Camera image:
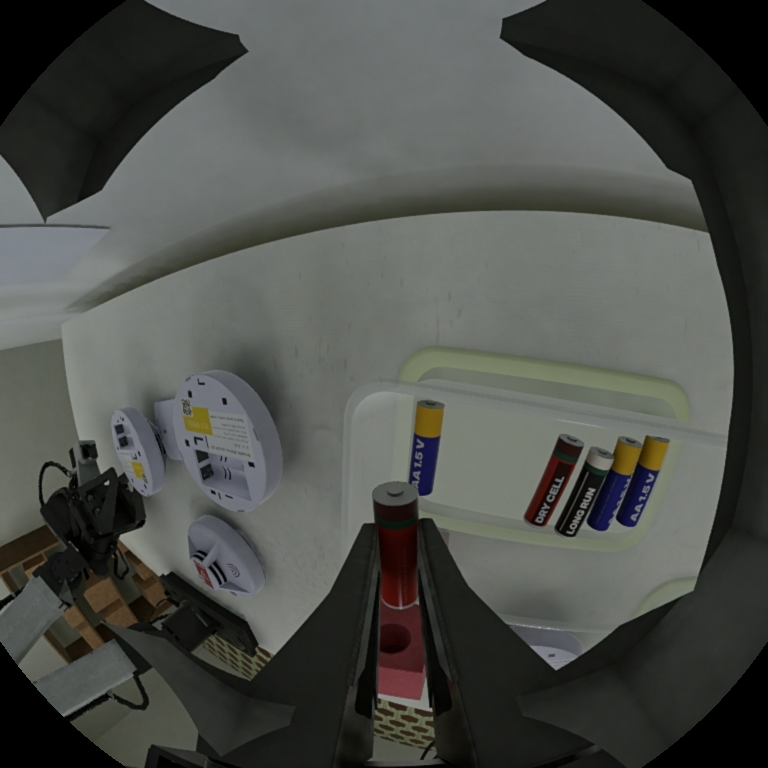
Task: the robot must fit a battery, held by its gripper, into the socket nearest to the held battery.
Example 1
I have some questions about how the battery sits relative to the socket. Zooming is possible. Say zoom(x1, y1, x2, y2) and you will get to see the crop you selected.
zoom(270, 480, 500, 710)
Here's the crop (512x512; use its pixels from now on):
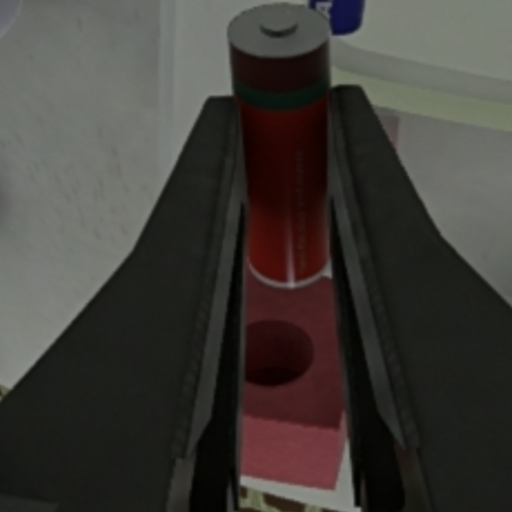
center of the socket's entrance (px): (270, 351)
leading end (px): (289, 258)
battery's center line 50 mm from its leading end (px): (278, 21)
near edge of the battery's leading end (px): (291, 288)
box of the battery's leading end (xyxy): [248, 229, 330, 288]
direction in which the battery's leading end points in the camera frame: [0.05, 0.97, 0.22]
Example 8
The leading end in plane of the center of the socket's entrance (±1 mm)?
no
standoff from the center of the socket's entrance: 26.9 mm
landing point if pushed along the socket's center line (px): (292, 340)
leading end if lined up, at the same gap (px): (264, 270)
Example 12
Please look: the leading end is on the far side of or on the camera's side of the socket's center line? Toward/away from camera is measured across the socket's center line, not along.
far side
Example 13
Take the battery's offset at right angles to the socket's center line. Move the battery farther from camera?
No
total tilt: 1 degree
